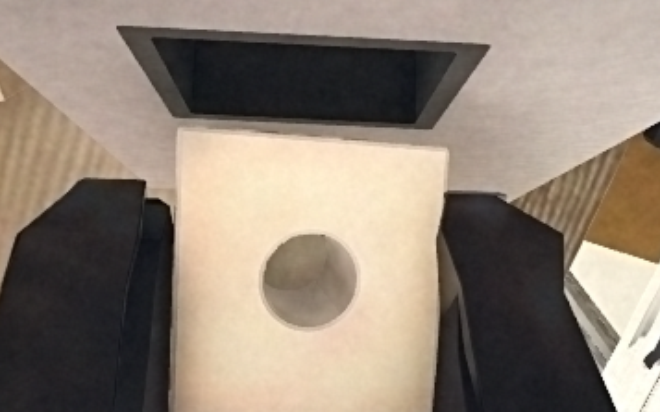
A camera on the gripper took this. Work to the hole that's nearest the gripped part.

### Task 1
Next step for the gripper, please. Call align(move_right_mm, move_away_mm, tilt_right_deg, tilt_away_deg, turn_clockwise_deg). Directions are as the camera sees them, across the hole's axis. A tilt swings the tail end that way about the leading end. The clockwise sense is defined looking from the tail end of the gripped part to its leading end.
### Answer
align(0.3, 0.2, 1, -13, -8)
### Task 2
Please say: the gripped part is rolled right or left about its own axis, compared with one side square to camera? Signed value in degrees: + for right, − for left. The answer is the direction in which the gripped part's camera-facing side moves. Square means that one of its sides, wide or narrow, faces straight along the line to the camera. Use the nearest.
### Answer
+8
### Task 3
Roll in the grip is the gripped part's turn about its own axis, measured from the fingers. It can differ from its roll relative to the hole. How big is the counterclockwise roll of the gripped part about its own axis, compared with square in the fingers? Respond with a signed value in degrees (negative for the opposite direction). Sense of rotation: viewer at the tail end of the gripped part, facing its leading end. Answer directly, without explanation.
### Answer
-6
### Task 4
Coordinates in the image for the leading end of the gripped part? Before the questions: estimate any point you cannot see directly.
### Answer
(299, 131)
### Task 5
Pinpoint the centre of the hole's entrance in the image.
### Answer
(303, 87)
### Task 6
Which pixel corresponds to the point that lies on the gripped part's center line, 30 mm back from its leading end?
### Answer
(285, 375)
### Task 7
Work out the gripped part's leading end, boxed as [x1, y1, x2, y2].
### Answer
[177, 124, 451, 140]
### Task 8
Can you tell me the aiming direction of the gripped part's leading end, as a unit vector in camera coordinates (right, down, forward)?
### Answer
[0.06, -0.99, -0.09]
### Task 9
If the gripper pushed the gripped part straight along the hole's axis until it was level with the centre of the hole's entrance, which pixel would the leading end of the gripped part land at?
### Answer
(301, 87)
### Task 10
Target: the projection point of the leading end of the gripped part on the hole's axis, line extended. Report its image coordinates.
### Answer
(301, 132)
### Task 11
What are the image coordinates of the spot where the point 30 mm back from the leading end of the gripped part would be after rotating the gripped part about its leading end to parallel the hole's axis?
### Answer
(288, 387)
